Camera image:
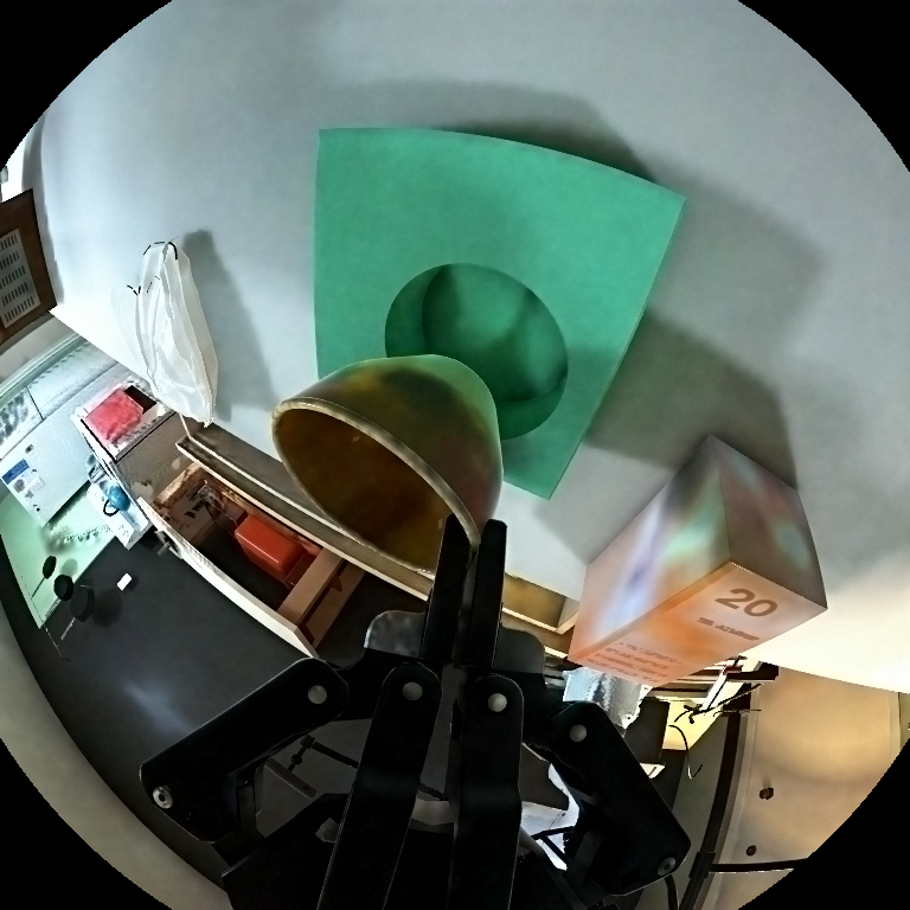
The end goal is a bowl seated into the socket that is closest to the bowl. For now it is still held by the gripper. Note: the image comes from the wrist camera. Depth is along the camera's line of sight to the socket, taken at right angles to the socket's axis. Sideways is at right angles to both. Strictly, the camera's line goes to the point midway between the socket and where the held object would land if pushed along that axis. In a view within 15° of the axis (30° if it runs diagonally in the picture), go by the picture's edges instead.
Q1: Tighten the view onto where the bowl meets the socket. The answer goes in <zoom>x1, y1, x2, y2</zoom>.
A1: <zoom>260, 210, 620, 570</zoom>
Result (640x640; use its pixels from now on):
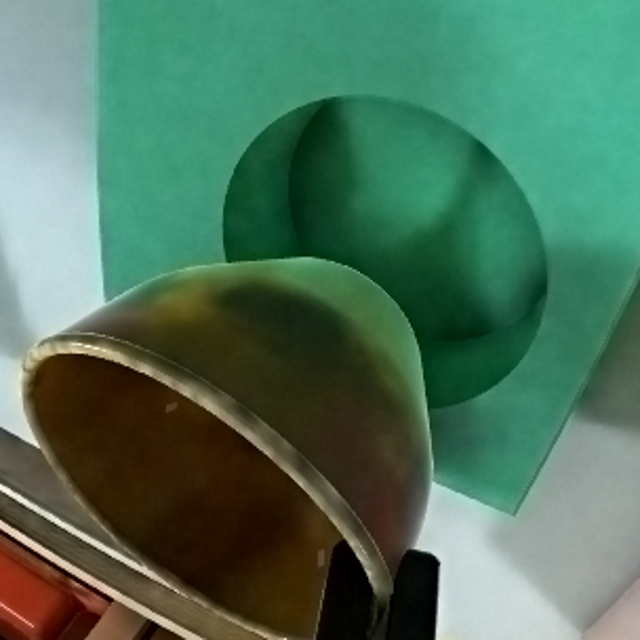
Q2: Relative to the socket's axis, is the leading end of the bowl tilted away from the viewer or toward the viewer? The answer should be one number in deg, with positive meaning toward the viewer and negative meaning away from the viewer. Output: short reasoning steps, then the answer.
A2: Leading end at (338,334)
50 mm back along its center line: (187,518)
If it were straight, that would be at (203,503)
The difference has a component of 24.5 px away from the viewer
At about 3.22 px/mm, that's 24.5 / 3.22 = 7.6 mm
Its tail end leans asin(7.6 / 50) = 9° that way, so its leading end points toward the viewer
Answer: +9
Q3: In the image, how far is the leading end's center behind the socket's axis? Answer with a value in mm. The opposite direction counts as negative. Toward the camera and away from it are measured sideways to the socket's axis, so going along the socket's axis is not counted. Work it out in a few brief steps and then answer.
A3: Leading end at (338,334), socket at (371,267)
Gap along the axis ≈ 3.2 mm
Pushed straight in, it lands at (344,326)
Its miss has a component of 62.2 px away from the viewer
Scale that way ≈ 4.07 px/mm
Offset = 62.2 / 4.07 = 15.3 mm
Answer: +15.3
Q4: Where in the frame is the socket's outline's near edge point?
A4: (480,141)
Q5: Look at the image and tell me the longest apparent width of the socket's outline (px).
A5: 346 px
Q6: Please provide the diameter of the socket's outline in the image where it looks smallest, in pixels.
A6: 290 px
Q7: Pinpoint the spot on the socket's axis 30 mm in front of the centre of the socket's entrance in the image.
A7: (300,348)
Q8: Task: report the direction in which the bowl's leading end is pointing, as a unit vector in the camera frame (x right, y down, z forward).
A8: [0.48, -0.67, 0.57]
